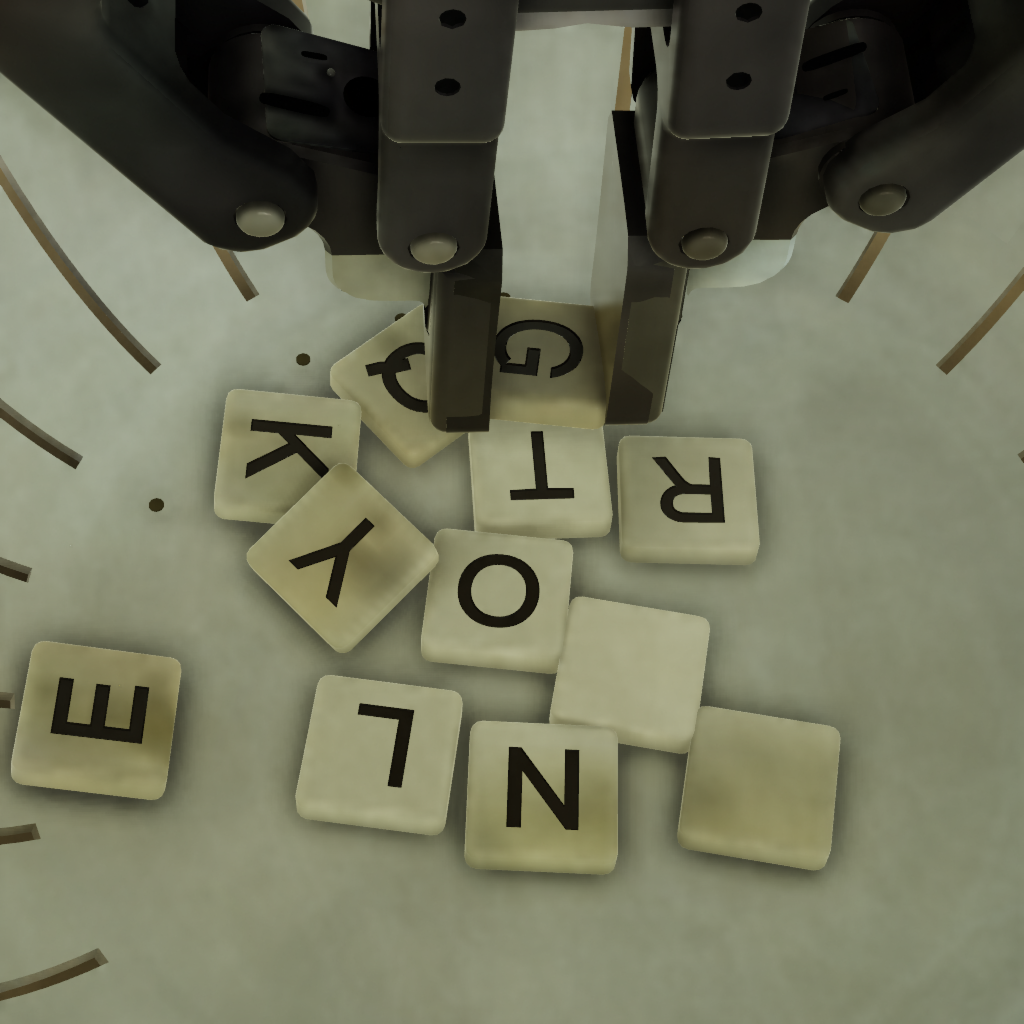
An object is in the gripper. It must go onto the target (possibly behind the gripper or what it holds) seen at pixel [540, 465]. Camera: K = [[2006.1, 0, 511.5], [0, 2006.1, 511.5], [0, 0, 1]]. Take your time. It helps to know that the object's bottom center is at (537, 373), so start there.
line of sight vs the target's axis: 35°
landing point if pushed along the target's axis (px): (529, 461)
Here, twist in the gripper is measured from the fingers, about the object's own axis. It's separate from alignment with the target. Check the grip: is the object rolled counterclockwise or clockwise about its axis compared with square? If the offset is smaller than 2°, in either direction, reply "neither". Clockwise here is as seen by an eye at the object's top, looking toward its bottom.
clockwise
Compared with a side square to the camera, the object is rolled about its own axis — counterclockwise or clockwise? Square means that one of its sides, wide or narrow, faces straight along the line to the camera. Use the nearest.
clockwise
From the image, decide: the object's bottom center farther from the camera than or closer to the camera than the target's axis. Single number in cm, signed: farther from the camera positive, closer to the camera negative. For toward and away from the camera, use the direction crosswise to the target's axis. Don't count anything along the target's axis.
0.0
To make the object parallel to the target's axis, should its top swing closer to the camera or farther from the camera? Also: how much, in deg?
closer, 8°
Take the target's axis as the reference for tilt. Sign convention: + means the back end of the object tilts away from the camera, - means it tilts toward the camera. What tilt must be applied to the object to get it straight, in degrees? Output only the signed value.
-8
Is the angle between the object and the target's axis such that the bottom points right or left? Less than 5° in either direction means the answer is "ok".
ok
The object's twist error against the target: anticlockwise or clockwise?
The twist error is clockwise.
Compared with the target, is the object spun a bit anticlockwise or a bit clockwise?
clockwise
